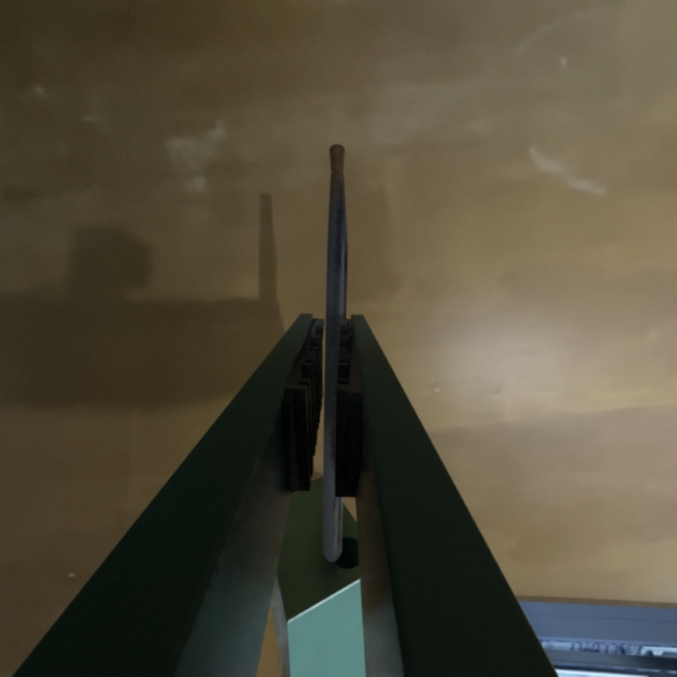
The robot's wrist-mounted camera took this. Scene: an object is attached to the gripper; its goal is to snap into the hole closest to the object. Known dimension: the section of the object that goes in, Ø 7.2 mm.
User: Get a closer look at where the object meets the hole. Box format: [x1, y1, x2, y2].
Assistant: [240, 450, 400, 610]
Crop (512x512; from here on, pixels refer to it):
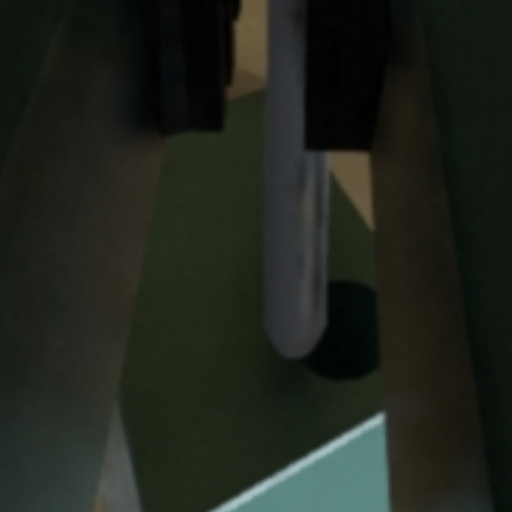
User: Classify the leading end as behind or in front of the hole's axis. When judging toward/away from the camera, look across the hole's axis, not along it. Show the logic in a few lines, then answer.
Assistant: Leading end at (294, 336), hole at (342, 327)
Gap along the axis ≈ 1.8 mm
Pushed straight in, it lands at (294, 350)
Its miss has a component of 20.0 px toward the viewer
Scale that way ≈ 8.22 px/mm
Offset = 20.0 / 8.22 = 2.4 mm
Final answer: In front
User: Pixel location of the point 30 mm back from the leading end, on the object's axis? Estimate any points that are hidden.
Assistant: (297, 89)
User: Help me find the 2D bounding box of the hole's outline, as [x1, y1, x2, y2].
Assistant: [290, 280, 395, 381]
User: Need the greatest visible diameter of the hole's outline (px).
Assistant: 107 px
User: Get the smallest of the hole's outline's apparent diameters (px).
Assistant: 100 px
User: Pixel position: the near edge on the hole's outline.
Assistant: (347, 381)
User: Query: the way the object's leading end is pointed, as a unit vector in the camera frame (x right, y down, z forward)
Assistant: [-0.01, 1.00, 0.07]
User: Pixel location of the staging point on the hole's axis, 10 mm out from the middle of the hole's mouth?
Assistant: (339, 248)
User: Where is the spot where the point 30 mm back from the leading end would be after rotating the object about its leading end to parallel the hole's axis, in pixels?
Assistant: (282, 89)
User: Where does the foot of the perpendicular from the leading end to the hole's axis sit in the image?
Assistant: (342, 313)
